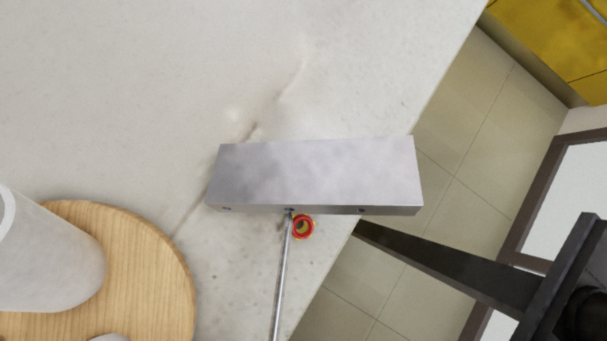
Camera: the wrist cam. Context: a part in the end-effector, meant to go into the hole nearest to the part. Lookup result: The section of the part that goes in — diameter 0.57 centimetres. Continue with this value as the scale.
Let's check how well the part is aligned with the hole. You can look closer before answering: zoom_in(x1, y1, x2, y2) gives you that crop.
zoom_in(240, 170, 340, 270)
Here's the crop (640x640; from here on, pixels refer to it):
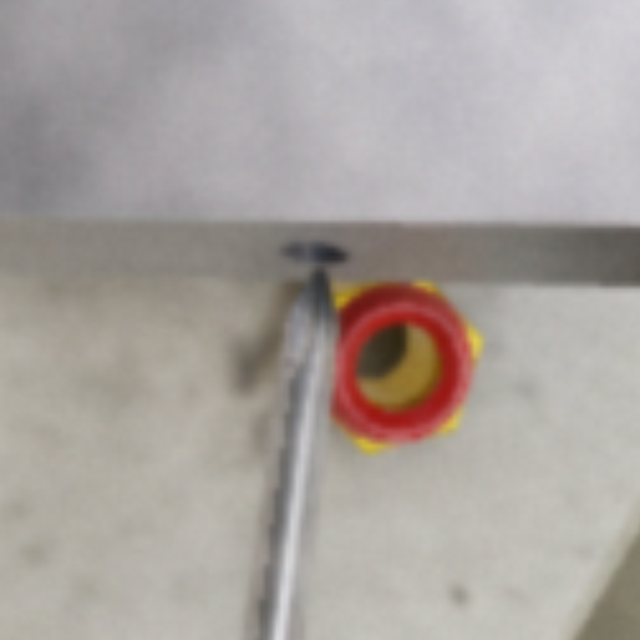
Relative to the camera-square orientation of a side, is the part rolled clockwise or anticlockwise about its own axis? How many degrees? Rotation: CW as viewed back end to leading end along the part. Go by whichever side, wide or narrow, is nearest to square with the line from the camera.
Can't tell exactly from this view: somewhere between 10° clockwise and 32° anticlockwise. I'd look again from closer, or from another side.
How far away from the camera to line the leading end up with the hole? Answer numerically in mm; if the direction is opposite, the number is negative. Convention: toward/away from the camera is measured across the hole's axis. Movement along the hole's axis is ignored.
-4
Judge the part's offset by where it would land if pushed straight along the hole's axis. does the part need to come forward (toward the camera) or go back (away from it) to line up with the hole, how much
forward, 4 mm
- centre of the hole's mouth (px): (314, 253)
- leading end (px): (320, 268)
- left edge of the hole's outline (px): (279, 250)
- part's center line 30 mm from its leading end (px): (280, 575)
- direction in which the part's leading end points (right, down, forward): [0.10, -0.90, 0.43]
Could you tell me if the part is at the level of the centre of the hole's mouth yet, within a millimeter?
yes
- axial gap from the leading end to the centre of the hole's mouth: 0 mm
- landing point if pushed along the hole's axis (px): (320, 265)
